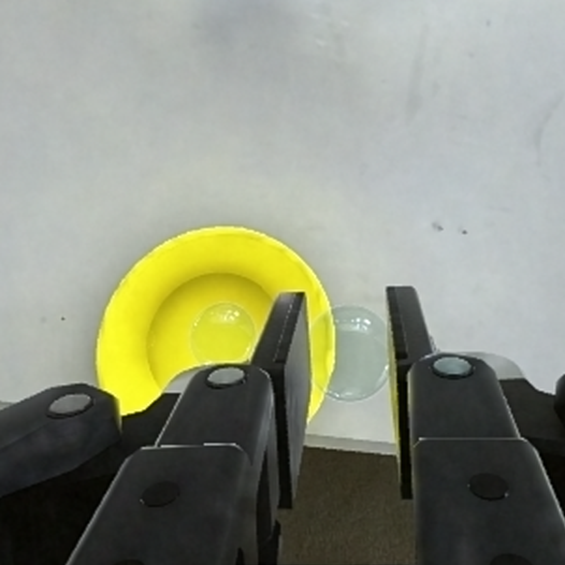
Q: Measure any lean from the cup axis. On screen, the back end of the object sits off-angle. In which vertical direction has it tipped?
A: Down

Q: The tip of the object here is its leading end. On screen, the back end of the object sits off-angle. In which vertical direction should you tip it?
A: Up

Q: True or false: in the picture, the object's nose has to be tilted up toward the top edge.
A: False

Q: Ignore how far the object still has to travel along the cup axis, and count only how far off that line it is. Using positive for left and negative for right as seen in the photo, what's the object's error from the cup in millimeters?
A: -26 mm

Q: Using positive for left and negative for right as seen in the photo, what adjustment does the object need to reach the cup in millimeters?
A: +26 mm

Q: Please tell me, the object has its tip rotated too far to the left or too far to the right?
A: Too far to the right.

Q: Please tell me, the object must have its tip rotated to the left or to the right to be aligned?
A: To the left.

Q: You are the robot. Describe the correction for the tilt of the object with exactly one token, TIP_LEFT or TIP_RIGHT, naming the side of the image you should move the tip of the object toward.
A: TIP_LEFT
